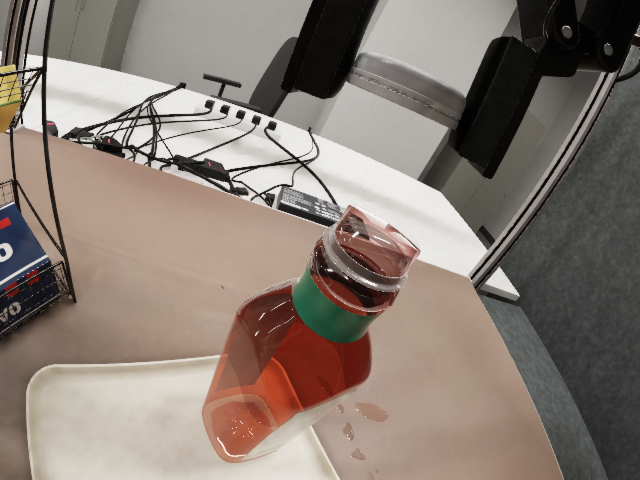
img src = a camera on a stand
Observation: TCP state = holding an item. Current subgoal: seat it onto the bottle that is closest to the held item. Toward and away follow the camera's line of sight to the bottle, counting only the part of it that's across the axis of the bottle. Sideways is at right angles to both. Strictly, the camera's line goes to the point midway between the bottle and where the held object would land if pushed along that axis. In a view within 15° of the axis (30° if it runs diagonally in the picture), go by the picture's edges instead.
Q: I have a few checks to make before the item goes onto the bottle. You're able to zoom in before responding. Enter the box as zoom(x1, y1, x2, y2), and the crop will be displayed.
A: zoom(150, 30, 480, 360)
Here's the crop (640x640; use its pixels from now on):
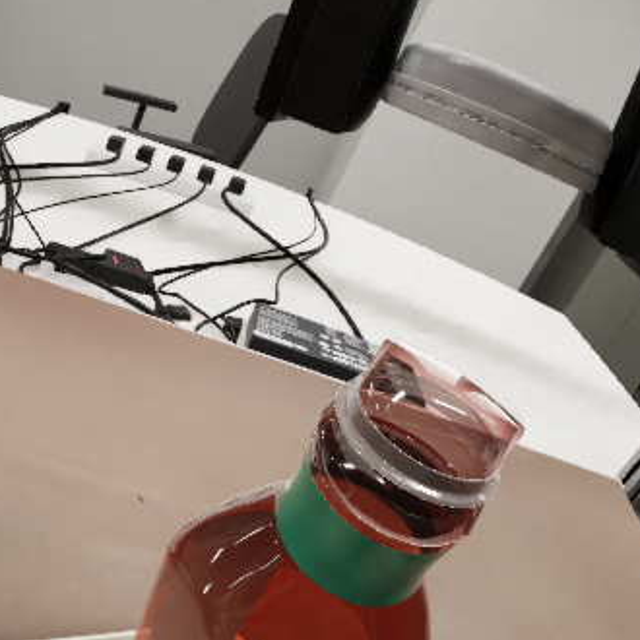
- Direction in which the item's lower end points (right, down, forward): [-0.33, 0.79, 0.52]
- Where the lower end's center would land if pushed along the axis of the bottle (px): (372, 349)
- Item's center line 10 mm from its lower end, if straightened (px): (514, 94)
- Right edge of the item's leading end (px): (591, 194)
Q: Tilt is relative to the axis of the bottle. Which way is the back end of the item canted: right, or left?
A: It's canted left.
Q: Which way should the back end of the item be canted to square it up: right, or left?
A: It should be canted right.
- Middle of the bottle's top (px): (455, 384)
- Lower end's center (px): (487, 143)
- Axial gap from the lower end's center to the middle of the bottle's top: 0.0457 m
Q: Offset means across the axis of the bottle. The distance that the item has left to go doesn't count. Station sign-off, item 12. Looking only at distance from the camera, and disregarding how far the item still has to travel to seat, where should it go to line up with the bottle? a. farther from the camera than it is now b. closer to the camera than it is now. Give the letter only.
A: a
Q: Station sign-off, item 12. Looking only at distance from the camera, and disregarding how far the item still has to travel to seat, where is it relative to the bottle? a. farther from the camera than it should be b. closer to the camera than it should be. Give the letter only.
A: b
